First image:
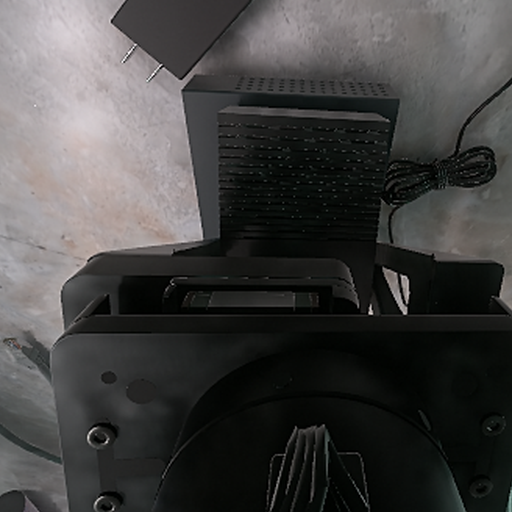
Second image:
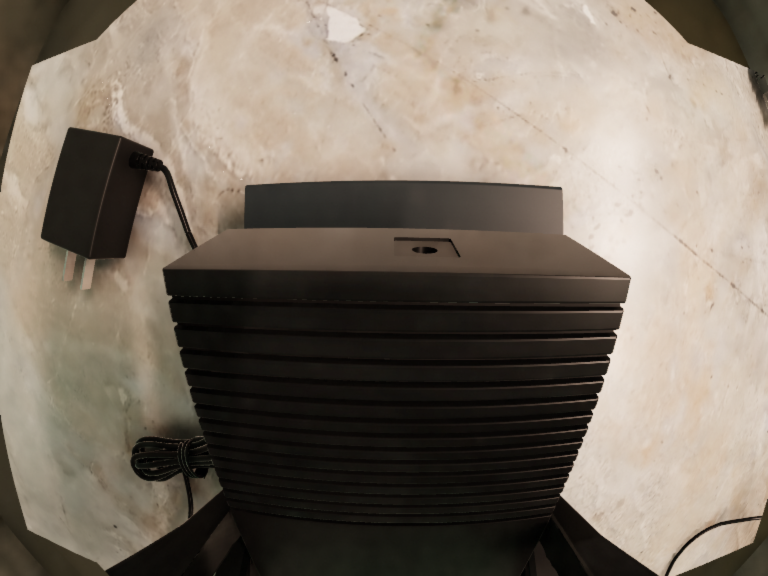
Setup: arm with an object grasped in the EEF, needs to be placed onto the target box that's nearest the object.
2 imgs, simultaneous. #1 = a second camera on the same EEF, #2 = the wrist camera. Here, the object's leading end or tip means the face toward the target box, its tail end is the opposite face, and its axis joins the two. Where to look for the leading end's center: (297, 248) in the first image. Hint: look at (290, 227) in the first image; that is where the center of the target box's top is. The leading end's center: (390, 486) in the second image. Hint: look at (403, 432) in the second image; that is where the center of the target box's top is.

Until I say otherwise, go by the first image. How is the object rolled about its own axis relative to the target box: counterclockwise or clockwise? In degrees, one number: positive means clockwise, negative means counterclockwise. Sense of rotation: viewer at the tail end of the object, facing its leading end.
0.8

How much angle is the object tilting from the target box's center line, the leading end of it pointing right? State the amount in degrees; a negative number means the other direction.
-0.6

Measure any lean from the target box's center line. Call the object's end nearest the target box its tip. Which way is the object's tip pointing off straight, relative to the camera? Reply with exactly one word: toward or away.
away

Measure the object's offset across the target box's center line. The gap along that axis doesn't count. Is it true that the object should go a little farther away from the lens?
Yes
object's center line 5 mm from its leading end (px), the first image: (297, 253)
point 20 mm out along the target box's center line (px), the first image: (289, 252)
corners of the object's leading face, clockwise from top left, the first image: (229, 105), (375, 113), (351, 360), (231, 362)
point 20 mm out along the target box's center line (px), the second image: (406, 463)
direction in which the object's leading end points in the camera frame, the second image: [0.03, -0.36, 0.93]
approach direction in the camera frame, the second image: [0.02, -0.08, 1.00]
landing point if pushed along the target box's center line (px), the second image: (391, 449)
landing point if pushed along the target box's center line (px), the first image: (298, 219)

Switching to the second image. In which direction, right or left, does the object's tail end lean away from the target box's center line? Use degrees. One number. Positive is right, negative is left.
-1.1
